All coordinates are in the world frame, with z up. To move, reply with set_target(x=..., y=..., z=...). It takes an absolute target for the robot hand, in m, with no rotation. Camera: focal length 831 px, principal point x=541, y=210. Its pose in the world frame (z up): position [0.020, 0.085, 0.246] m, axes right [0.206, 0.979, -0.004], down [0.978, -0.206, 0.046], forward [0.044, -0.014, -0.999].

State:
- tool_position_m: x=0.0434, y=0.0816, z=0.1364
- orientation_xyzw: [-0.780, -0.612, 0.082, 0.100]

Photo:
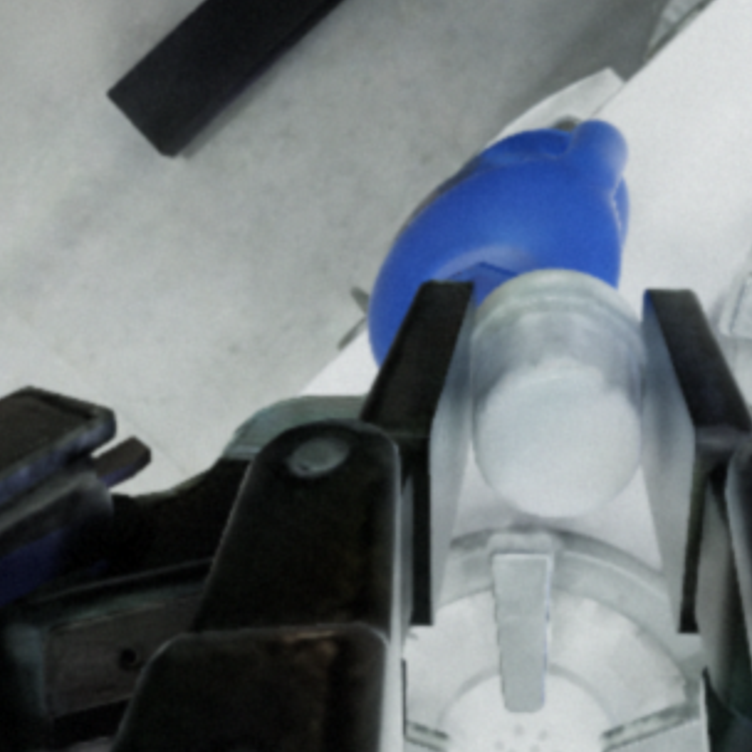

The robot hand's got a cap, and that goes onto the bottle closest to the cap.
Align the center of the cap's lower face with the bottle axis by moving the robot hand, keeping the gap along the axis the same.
set_target(x=0.0417, y=0.0701, z=0.1364)
